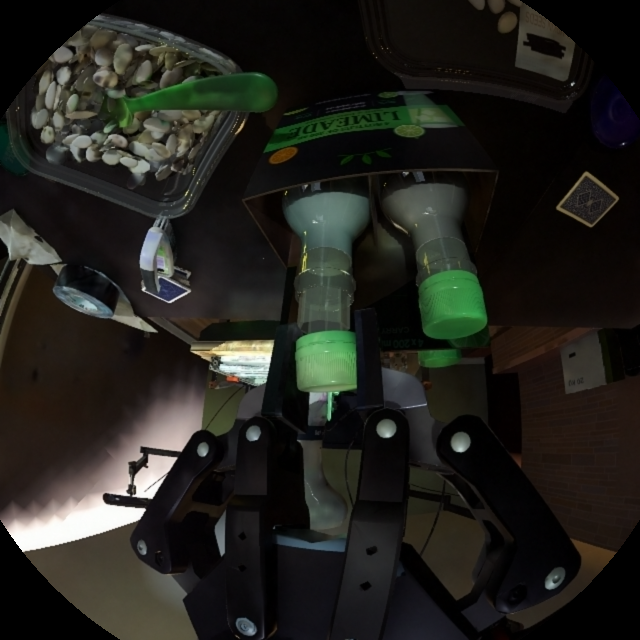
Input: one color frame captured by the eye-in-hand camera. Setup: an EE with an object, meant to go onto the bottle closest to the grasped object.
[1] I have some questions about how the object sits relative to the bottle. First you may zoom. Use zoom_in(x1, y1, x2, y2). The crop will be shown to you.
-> zoom_in(260, 270, 380, 390)
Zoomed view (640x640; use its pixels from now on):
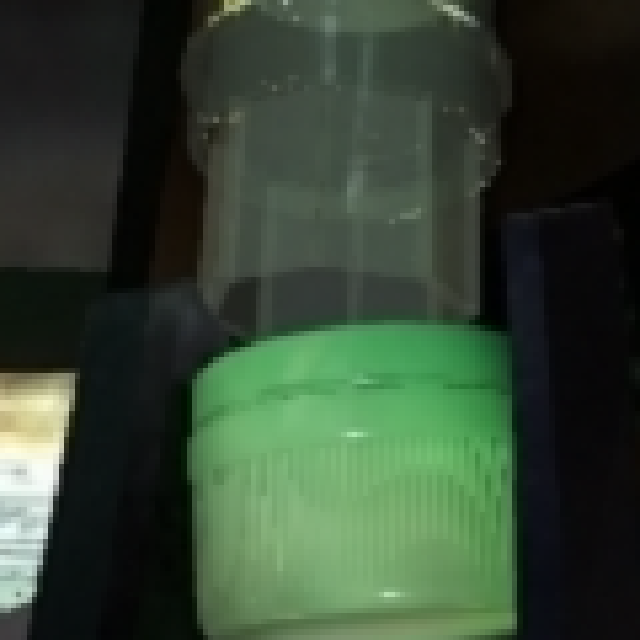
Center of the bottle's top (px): (336, 314)
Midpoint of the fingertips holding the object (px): (381, 331)
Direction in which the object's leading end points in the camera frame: [-0.05, -0.93, 0.37]
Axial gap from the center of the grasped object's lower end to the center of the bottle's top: 5.6 mm
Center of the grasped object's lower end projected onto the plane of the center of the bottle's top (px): (373, 306)

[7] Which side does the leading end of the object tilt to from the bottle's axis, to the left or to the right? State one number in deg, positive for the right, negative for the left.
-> -6

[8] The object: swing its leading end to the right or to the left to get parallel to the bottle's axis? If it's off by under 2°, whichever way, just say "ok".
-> Right

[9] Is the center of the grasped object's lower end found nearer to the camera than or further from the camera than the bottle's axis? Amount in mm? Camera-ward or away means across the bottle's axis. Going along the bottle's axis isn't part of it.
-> Nearer, 1.8 mm

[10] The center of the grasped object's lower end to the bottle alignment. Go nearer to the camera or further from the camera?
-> Further

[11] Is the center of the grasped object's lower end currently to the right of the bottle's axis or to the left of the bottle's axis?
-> Right

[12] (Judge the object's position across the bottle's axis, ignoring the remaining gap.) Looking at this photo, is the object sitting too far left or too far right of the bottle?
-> It's sitting too far right.

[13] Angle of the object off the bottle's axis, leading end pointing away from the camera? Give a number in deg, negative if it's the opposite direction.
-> -1
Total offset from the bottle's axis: 3.2 mm
